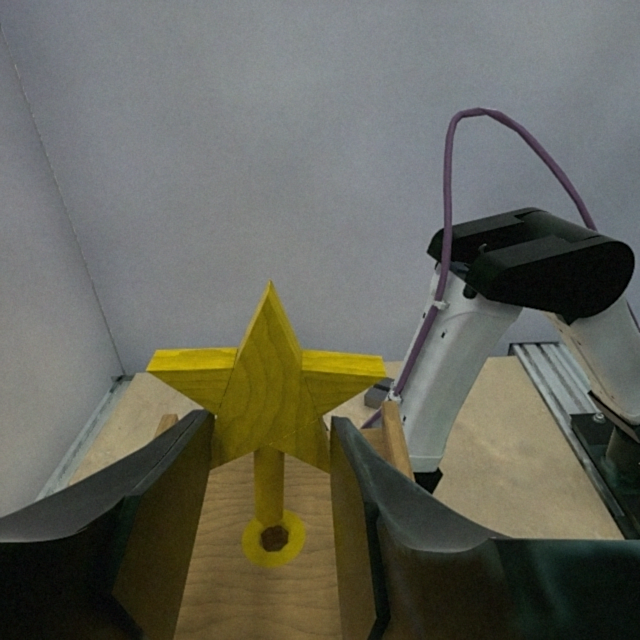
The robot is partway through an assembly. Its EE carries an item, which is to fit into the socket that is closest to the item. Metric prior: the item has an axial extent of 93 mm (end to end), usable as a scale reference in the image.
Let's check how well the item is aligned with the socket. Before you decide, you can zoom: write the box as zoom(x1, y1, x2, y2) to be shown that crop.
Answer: zoom(200, 430, 350, 580)
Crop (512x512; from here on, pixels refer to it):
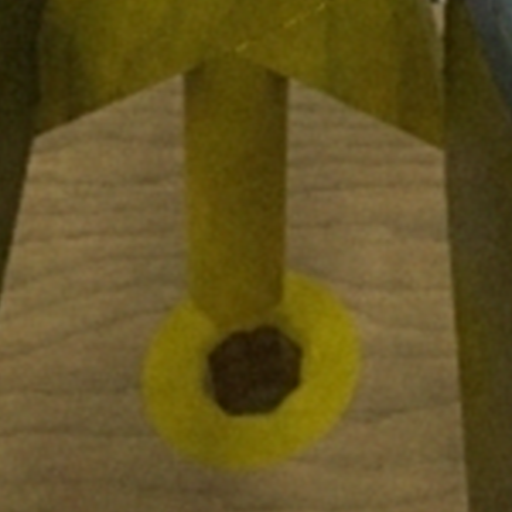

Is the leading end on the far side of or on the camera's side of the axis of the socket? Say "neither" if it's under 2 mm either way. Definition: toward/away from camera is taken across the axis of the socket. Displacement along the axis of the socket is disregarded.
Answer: neither

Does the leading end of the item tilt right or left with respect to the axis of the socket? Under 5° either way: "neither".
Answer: Left
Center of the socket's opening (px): [251, 363]
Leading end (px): [237, 300]
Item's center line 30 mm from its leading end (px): [236, 94]
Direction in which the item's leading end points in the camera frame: [-0.05, 0.88, 0.48]
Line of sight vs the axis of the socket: 35°
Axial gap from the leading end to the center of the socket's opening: 11.1 mm
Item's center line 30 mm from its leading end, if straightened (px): [197, 102]
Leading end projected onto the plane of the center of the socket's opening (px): [250, 365]
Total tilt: 7°
